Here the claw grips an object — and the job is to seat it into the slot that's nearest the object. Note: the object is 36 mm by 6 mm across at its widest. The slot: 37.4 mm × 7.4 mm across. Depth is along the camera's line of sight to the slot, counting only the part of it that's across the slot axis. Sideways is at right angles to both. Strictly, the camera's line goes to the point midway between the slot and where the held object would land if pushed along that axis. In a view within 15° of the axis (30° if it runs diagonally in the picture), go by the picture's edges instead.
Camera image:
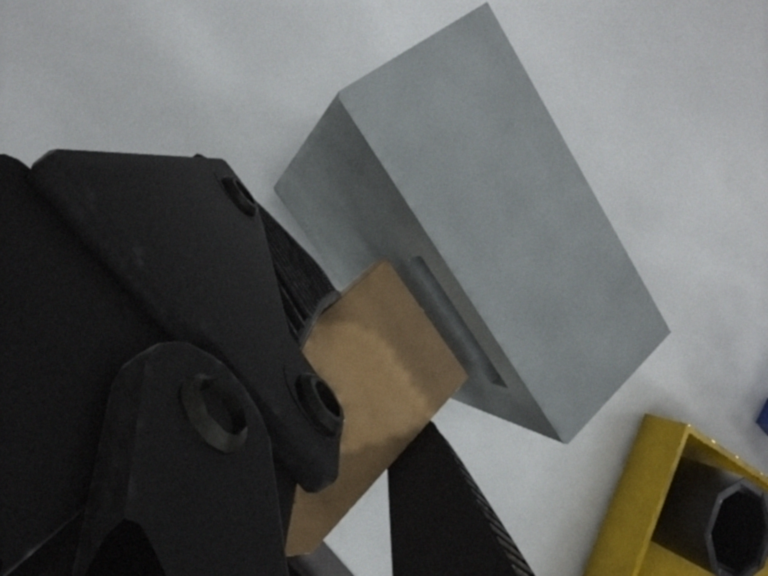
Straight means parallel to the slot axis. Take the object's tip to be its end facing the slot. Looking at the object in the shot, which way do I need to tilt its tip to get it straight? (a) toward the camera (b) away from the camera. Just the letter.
a
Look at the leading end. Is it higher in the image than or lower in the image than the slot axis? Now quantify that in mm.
6.0 mm higher
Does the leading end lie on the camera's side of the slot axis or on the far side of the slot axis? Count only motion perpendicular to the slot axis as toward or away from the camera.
far side
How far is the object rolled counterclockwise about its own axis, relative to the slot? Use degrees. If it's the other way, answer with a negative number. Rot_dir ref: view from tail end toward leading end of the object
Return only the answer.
-2
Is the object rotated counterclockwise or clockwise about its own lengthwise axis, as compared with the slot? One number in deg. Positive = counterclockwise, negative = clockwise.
-2
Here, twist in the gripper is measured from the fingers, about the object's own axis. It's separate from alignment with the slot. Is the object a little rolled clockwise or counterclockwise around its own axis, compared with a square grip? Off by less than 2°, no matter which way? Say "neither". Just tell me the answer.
neither
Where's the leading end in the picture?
(423, 319)
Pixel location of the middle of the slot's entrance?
(457, 323)
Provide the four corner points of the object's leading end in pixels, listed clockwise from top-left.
(375, 261), (387, 257), (470, 376), (455, 374)
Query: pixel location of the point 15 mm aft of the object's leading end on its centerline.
(380, 361)
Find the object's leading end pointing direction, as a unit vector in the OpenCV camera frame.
[0.68, -0.61, 0.41]
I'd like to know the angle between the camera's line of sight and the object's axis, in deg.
65
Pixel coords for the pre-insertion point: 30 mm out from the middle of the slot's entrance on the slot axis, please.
(358, 410)
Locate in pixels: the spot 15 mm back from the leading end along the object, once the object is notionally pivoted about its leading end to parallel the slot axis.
(376, 359)
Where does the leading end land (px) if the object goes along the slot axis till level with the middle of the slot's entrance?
(434, 310)
